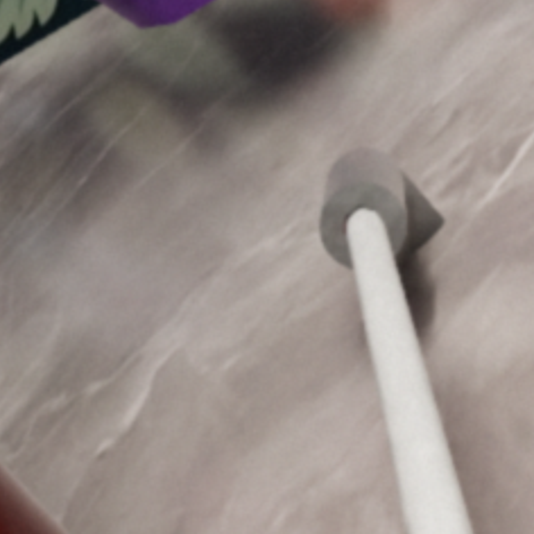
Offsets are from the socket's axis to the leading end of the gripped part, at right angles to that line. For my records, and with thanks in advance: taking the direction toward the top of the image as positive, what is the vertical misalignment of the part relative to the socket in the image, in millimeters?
+3 mm

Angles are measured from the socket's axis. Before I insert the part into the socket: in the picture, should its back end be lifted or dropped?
Lifted

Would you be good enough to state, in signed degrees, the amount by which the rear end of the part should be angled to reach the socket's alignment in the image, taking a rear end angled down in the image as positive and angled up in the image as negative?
-5°

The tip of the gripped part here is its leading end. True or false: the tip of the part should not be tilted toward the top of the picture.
True

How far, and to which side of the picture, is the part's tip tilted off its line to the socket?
5° to the left

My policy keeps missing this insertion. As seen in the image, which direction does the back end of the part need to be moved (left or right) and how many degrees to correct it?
Left, 5 degrees
